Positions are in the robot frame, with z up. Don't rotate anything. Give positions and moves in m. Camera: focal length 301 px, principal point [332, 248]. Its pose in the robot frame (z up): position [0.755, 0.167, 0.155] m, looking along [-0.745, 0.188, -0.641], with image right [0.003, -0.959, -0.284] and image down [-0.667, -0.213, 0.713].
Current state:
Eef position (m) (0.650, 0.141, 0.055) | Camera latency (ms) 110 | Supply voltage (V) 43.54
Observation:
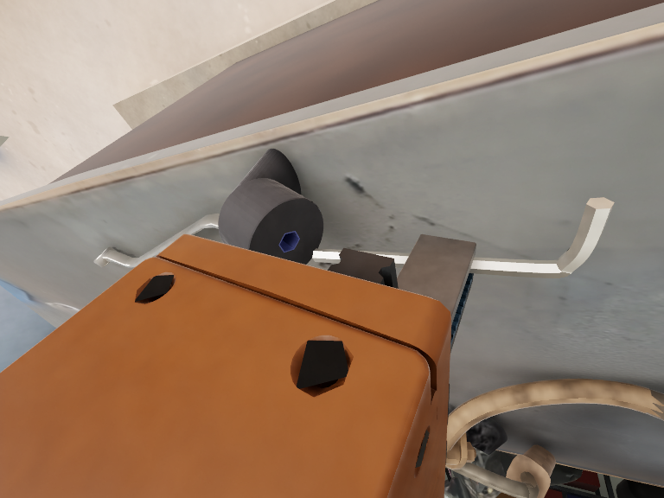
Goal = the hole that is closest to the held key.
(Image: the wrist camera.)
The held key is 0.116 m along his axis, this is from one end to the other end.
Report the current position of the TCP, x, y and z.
(0.650, 0.141, 0.055)

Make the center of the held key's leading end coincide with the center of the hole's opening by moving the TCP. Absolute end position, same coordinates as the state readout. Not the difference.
(0.654, 0.156, 0.053)

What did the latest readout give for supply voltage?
43.54 V
